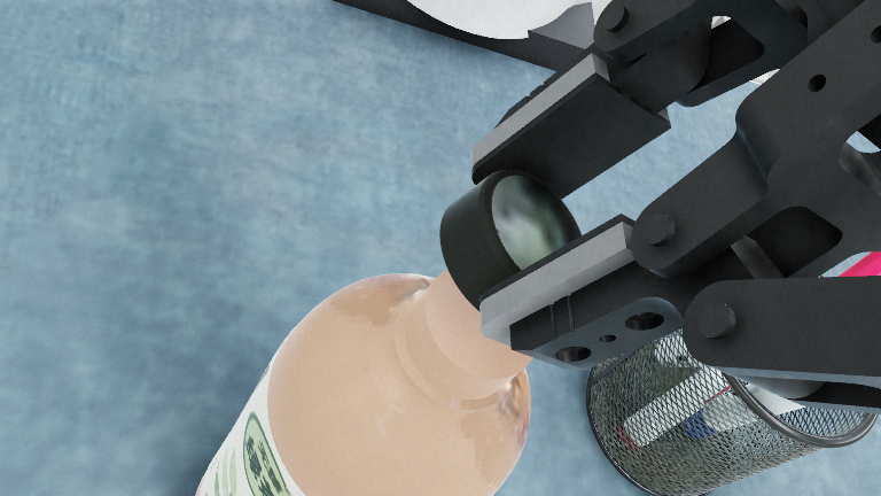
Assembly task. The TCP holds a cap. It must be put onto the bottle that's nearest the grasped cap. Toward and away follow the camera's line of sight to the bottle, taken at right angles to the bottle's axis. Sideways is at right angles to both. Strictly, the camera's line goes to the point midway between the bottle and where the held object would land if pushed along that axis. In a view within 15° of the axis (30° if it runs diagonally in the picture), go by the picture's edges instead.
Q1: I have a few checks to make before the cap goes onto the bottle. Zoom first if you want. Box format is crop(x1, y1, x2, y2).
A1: crop(320, 70, 670, 420)
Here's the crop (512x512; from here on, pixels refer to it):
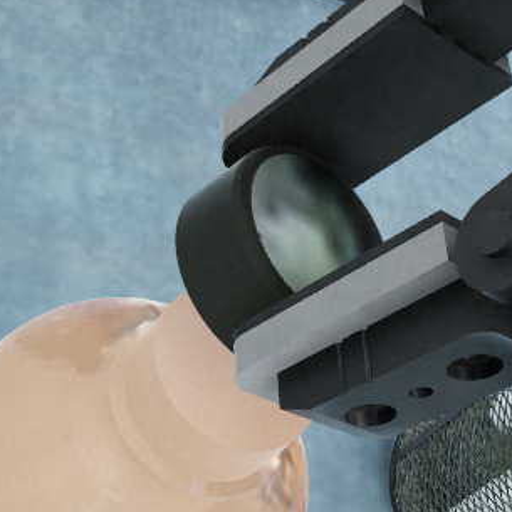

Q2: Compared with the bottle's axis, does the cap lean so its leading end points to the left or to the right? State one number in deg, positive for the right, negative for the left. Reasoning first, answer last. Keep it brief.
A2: Leading end at (251, 281)
10 mm back along its center line: (299, 251)
If it were straight, that would be at (283, 246)
The difference has a component of 15.4 px to the right
At about 7.24 px/mm, that's 15.4 / 7.24 = 2.1 mm
Its rear end leans asin(2.1 / 10) = 12° that way, so its leading end points to the left
=> -12

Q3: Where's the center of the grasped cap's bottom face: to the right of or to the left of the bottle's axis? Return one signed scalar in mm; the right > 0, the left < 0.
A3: -6.9

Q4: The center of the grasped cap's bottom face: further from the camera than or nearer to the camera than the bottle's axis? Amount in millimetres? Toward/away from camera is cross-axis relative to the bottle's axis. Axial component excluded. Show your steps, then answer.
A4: Leading end at (251, 281), bottle at (239, 364)
Gap along the axis ≈ 4.6 mm
Pushed straight on, it lands at (237, 296)
Its miss has a component of 48.7 px further from the camera
Scale that way ≈ 5.42 px/mm
Offset = 48.7 / 5.42 = 9.0 mm
=> further, 9.0 mm
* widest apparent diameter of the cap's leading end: 209 px
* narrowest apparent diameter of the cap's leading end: 131 px
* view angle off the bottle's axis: 37°
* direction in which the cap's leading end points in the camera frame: [-0.62, 0.42, 0.66]
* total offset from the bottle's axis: 11.4 mm
